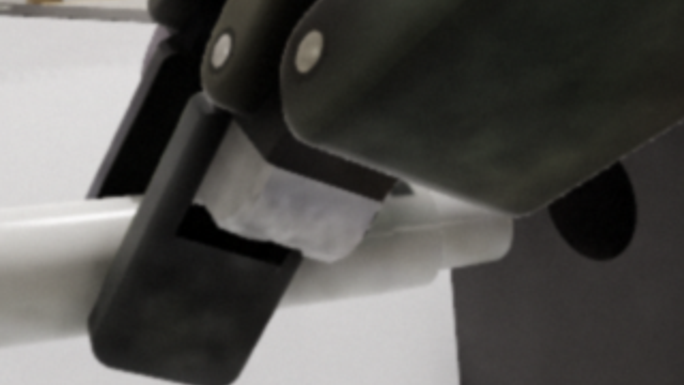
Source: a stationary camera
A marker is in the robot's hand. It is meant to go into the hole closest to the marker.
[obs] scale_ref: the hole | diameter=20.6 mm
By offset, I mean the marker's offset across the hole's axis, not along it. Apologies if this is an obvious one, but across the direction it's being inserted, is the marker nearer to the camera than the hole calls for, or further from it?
further
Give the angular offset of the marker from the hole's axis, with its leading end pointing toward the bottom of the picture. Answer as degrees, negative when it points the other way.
1
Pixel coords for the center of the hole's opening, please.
[586, 197]
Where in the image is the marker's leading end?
[490, 218]
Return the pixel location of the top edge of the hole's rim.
[571, 136]
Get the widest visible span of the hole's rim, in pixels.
129
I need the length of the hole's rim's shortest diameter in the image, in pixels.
87
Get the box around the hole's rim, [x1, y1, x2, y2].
[543, 136, 636, 260]
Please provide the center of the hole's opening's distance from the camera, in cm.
14.7 cm
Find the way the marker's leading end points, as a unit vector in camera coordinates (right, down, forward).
[0.97, -0.05, 0.24]
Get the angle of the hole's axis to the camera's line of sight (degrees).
50
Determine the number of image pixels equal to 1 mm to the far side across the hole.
4.3
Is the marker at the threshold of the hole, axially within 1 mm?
no
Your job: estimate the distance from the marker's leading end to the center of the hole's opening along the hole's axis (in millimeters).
17.8
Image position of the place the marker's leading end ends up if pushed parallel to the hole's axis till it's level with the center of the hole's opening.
[582, 205]
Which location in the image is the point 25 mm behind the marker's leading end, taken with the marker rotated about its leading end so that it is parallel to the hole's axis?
[349, 237]
